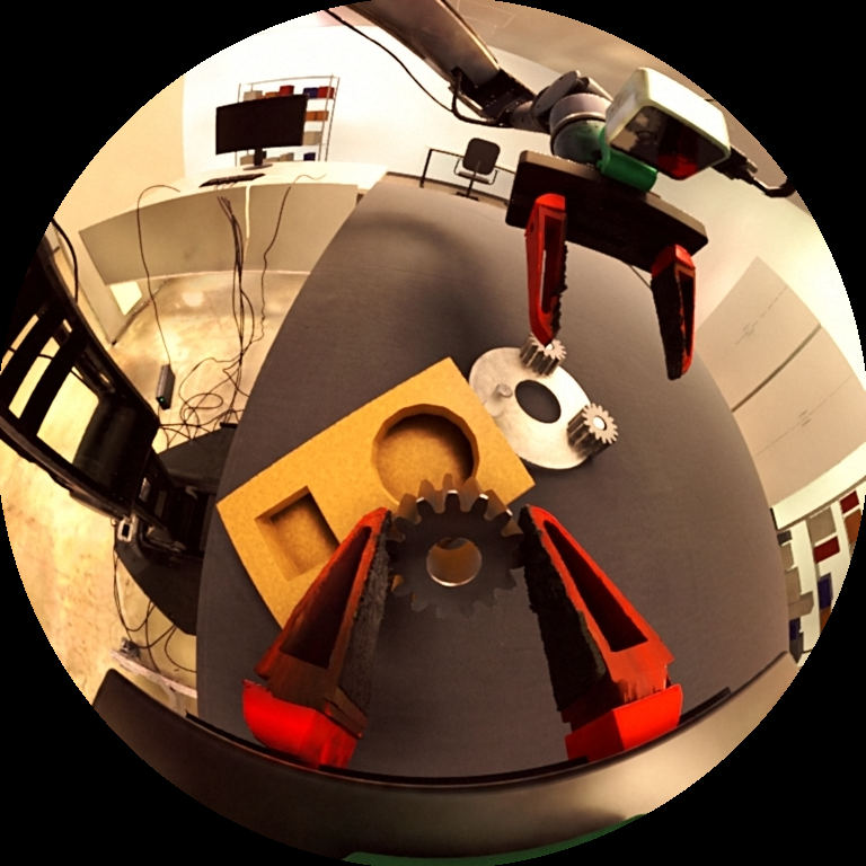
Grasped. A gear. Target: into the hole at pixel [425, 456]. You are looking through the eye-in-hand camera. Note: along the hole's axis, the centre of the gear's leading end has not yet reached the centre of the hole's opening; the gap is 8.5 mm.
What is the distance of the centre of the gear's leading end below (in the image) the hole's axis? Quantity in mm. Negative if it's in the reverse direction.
28.2

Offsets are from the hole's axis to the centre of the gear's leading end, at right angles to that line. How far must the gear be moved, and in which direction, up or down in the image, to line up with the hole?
28.2 mm up

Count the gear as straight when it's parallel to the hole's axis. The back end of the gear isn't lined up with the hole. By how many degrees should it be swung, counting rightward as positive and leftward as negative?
+2°

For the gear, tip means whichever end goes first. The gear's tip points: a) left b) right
b

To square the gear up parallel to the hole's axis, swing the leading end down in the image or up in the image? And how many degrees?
15 degrees down

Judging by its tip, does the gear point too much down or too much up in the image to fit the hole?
up
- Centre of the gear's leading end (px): [450, 530]
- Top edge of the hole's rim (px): [425, 403]
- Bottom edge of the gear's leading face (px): [449, 580]
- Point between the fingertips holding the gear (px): [452, 526]
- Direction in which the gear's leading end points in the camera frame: [0.01, -0.06, 1.00]
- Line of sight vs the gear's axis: 22 degrees
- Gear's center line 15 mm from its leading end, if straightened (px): [453, 536]
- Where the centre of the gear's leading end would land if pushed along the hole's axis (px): [448, 528]
